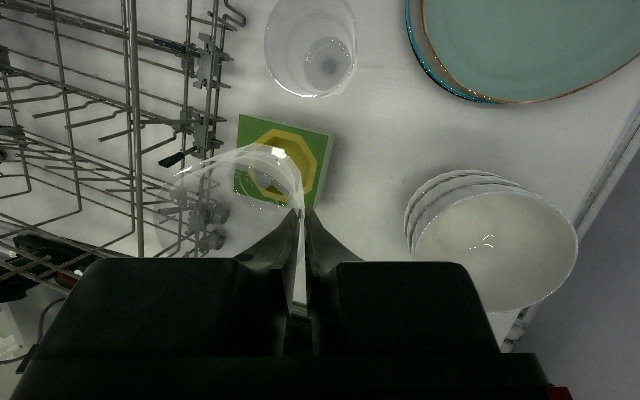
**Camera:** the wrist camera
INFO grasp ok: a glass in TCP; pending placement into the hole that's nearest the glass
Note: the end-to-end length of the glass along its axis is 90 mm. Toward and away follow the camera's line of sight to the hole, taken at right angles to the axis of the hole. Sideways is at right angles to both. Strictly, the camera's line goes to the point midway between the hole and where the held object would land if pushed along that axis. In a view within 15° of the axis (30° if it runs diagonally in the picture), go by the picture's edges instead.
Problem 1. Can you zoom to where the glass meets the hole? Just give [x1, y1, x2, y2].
[140, 80, 370, 310]
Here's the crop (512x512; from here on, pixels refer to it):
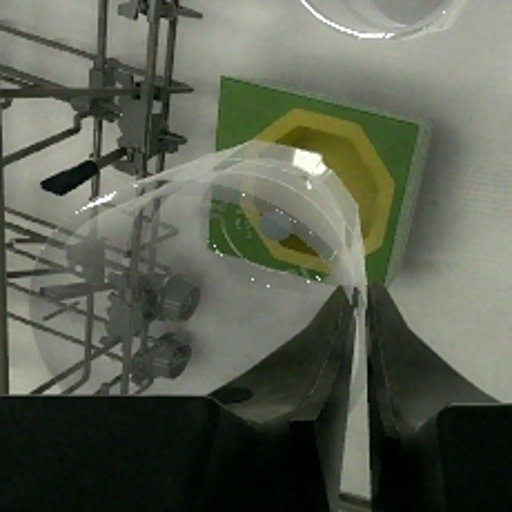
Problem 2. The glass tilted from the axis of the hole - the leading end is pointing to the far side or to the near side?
far side
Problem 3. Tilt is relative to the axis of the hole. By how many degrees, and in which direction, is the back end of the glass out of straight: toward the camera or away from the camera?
9°, toward the camera
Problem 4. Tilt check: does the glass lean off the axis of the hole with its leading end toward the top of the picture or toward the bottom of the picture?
up
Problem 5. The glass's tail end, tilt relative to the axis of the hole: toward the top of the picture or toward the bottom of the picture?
down
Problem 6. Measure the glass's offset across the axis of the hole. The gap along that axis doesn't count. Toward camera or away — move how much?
13.6 mm away from the camera.
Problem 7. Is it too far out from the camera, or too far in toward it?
Too far in toward the camera, 13.6 mm.
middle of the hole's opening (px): (313, 195)
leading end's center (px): (278, 220)
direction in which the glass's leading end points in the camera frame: [-0.01, -0.43, 0.90]
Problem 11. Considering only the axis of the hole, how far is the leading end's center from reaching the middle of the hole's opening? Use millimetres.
Hard to tell at this size: about 58 to 88 mm. A closer look would help.
